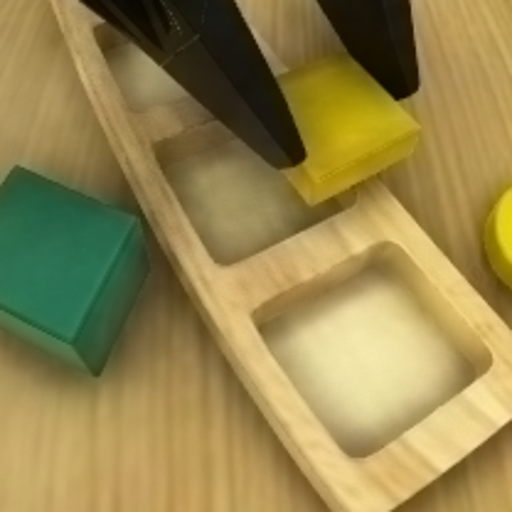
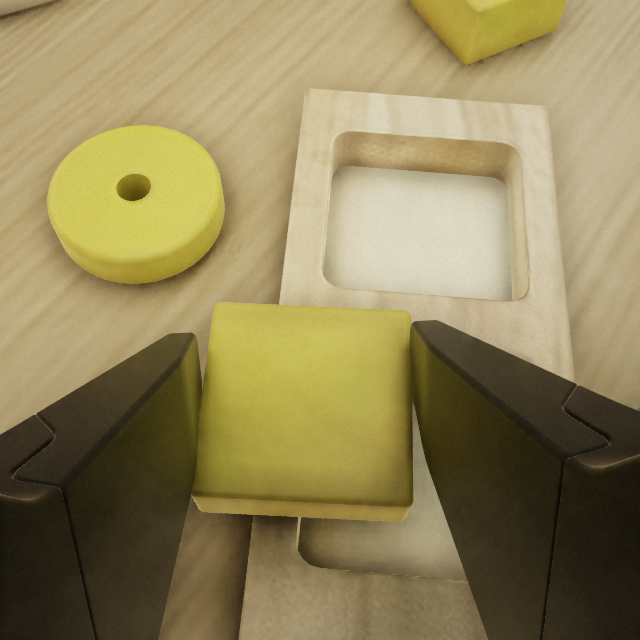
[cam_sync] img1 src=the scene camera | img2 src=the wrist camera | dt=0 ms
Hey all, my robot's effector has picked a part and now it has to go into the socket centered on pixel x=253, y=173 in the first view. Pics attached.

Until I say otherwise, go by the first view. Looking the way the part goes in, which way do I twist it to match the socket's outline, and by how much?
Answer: Clockwise, 1.9°
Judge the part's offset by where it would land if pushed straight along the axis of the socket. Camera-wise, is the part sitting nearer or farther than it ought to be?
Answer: farther
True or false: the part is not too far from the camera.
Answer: False
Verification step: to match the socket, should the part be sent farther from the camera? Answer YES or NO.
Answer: NO
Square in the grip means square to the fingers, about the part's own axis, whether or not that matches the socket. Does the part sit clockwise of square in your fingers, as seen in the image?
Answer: Yes
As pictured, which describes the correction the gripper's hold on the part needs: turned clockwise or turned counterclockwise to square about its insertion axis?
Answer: It needs to be turned counterclockwise.
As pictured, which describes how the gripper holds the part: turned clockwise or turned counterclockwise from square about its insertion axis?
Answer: It's held turned clockwise from square.
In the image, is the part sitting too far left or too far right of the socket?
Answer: Right
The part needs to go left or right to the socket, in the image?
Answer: Left
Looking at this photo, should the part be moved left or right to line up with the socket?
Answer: It should be moved left.
